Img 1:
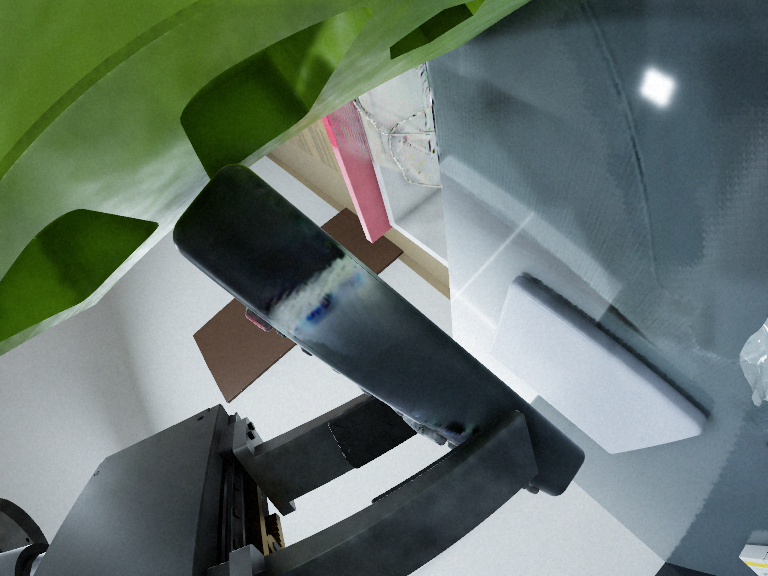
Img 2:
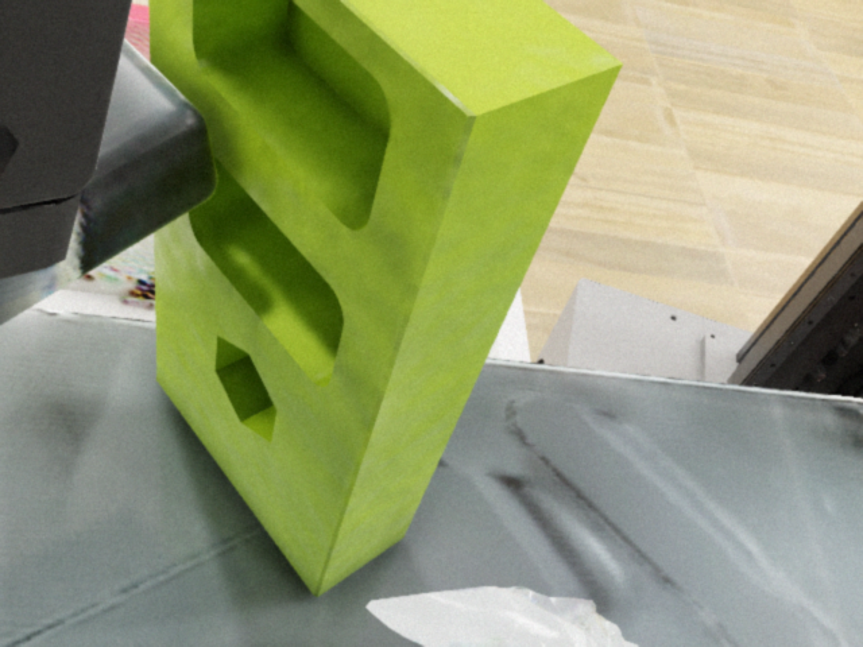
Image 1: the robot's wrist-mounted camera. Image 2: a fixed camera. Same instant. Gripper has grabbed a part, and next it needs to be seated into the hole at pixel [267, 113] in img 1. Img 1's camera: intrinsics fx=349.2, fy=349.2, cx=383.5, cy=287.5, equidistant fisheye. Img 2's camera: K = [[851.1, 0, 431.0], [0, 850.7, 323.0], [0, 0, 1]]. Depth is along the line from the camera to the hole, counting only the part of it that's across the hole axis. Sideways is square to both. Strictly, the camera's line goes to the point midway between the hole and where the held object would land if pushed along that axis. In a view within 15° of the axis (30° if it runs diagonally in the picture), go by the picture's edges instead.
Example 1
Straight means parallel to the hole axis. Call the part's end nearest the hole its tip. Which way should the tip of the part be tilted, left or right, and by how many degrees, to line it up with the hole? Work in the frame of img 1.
Right, 13 degrees

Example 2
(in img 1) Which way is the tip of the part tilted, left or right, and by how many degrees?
Left, 13 degrees

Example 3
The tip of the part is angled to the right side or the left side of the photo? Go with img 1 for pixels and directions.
It is angled to the left side.

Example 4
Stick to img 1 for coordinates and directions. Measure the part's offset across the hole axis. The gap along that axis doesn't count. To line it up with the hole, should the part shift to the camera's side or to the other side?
the camera's side

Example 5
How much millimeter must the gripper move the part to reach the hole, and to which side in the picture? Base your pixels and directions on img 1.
20.9 mm to the right

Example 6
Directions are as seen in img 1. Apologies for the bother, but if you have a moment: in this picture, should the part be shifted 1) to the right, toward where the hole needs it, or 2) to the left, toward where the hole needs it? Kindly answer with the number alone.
1
